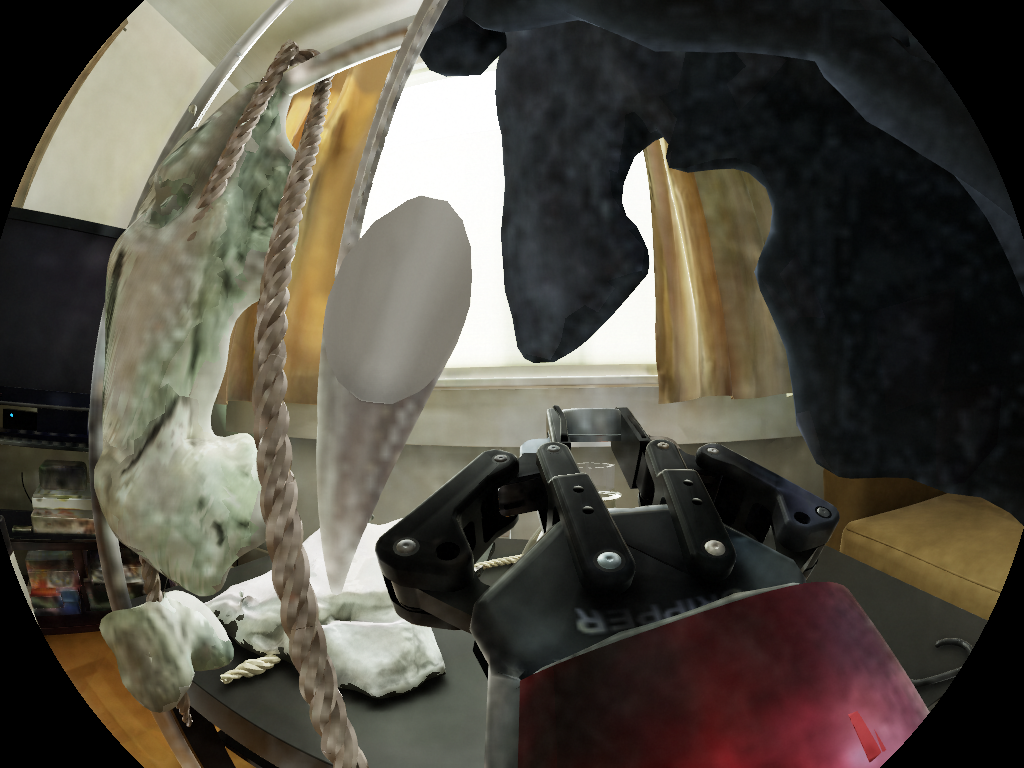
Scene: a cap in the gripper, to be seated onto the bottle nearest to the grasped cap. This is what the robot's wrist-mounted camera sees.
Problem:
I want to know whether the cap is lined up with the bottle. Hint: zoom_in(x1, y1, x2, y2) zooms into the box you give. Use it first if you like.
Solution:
zoom_in(540, 380, 650, 490)
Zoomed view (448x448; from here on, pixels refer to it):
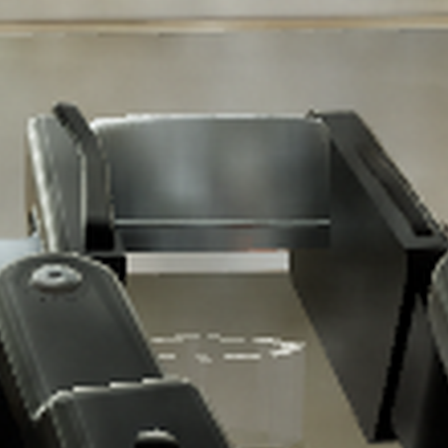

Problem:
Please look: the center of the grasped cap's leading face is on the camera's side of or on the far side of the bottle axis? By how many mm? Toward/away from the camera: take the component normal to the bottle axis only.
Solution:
Unclear from this view: probably between 12 mm to the camera's side and 6 mm to the far side. A closer look or another angle would help.

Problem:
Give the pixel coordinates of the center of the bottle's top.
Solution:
[199, 346]

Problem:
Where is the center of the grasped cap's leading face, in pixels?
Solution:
[203, 248]

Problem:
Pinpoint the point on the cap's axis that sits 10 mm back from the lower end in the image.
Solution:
[203, 158]

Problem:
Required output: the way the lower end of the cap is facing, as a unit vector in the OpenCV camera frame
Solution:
[0.00, 0.99, -0.13]

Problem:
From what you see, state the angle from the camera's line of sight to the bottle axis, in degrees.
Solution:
83.7°

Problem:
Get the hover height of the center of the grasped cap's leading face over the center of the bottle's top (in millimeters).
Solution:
11 mm

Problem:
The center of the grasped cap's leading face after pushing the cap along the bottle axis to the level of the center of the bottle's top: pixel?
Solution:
[202, 344]

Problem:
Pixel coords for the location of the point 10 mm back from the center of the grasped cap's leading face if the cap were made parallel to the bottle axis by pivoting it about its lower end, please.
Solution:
[203, 158]
